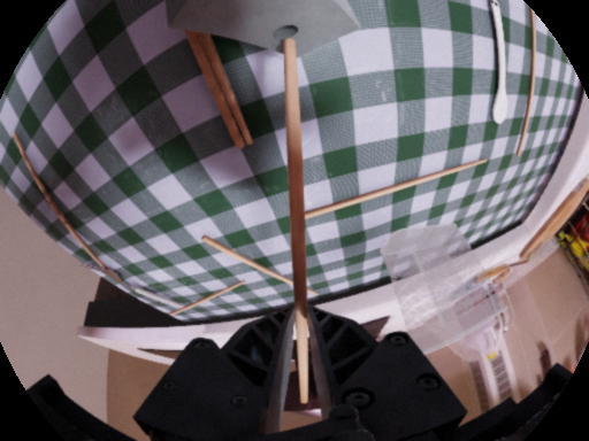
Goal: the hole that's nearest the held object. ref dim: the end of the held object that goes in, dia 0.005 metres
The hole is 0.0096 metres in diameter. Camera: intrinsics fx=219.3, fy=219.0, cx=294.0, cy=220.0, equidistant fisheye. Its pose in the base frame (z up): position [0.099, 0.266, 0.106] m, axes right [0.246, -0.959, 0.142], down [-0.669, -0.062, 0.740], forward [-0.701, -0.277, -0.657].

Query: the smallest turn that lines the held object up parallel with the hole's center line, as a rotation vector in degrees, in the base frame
[4, 9, 11]
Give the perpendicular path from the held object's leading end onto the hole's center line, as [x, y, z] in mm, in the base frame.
[0.7, 1.0, 1.6]
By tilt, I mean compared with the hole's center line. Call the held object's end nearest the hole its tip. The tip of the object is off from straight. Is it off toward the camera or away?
toward
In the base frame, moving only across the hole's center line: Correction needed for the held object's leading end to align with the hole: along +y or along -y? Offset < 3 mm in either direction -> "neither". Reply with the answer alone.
neither
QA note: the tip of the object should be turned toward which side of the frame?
Left
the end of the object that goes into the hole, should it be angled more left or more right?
left
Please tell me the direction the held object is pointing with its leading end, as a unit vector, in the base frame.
[0.86, 0.20, -0.47]
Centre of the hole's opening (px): [285, 32]
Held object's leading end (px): [289, 39]
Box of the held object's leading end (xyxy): [283, 36, 295, 41]
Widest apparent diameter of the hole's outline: 26 px
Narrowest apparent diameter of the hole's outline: 13 px
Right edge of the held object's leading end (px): [295, 38]
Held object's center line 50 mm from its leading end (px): [295, 165]
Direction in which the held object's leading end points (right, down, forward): [-0.04, -0.93, -0.35]
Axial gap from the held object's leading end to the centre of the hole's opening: 2.5 mm
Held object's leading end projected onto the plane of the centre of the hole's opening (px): [287, 34]
